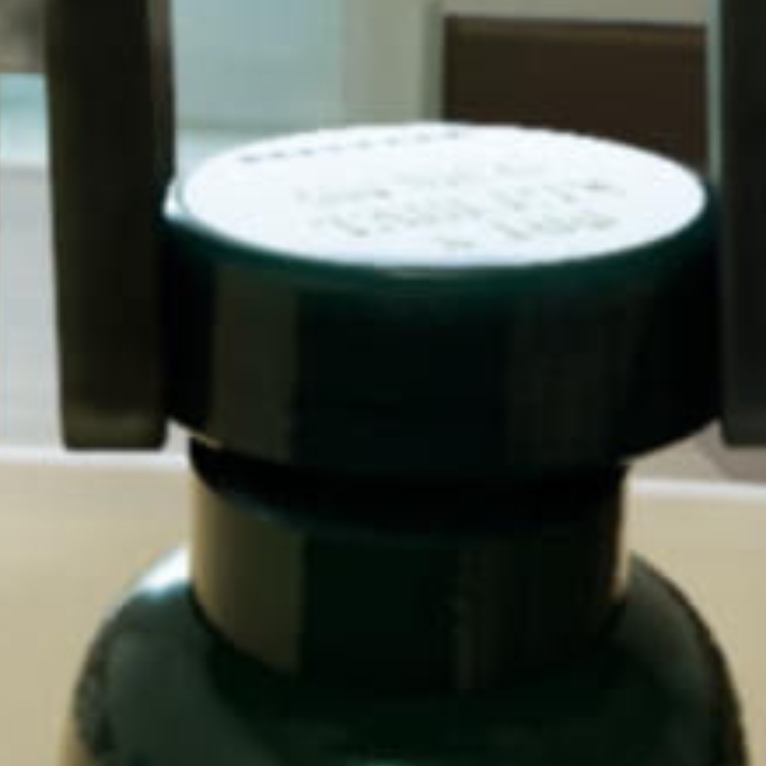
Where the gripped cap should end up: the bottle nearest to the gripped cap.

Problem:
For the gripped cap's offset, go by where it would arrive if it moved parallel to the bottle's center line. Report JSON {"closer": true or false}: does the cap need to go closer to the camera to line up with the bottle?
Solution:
{"closer": true}
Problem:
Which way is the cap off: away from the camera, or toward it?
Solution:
away
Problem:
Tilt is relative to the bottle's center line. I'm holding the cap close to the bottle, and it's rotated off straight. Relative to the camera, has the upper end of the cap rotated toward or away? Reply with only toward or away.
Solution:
away
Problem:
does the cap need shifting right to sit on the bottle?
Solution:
no
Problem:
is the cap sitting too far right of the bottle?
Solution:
yes
